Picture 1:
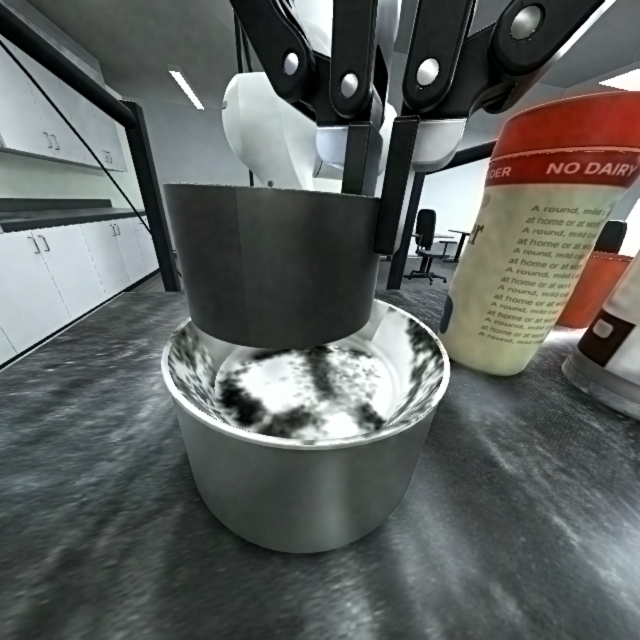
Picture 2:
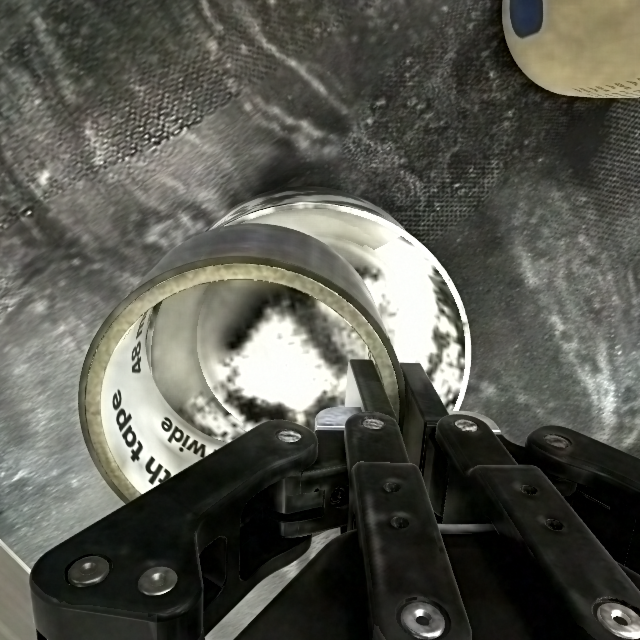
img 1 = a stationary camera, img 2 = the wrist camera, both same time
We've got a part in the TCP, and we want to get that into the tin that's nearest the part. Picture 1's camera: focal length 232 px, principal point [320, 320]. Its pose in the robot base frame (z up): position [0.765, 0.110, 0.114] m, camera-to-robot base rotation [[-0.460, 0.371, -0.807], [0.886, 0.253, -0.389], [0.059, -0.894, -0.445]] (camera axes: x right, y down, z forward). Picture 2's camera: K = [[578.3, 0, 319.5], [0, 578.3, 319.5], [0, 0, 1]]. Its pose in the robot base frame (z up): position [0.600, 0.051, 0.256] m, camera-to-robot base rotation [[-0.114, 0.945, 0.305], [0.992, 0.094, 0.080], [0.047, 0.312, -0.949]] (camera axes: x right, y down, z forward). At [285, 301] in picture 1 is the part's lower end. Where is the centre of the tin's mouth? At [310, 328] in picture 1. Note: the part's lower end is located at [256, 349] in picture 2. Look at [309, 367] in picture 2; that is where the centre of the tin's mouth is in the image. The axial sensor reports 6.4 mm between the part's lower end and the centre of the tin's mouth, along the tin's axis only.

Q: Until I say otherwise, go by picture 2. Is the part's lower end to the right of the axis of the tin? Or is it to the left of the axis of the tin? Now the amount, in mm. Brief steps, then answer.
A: Leading end at [256, 349], tin at [309, 367]
Gap along the axis ≈ 6.4 mm
Pushed straight in, it lands at [257, 343]
Its miss has a component of 52.9 px to the left
Scale that way ≈ 2.78 px/mm
Offset = 52.9 / 2.78 = 19.0 mm
Answer: Left, 19.0 mm
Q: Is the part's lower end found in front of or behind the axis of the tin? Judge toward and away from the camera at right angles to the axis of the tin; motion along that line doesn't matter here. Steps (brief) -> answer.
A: Picture 2: leading end at [256, 349], tin at [309, 367]
Picture 1: leading end at [285, 301], tin at [310, 328]
Let g be the gap along the axis, d the offset away from picture 2's camera, and s the offset to the right in picture 2
s ≈ -19.0 mm
In picture 2 it looks -7.5 mm out along the axis: 0.39 g + 0.91 d + 0.11 s = -7.5
In picture 1 it looks 13.2 mm out along the axis: 0.88 g - 0.44 d - 0.2 s = 13.2
Solving: g = 6.3 mm, d = -8.7 mm
Answer: In front
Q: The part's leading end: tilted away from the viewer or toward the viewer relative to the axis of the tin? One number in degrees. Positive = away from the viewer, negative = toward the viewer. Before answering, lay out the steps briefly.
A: If it were straight, the part would be seen about 21° from end-on
It's seen about 22° from end-on
Its back end leans 22 - 21 = 1° away from the viewer, so its leading end points toward the viewer
Answer: -1
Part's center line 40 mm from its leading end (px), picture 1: [283, 216]
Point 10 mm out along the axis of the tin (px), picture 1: [311, 309]
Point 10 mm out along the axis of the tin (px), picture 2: [310, 378]
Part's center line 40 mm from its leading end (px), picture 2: [247, 401]
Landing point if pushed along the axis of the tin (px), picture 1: [285, 313]
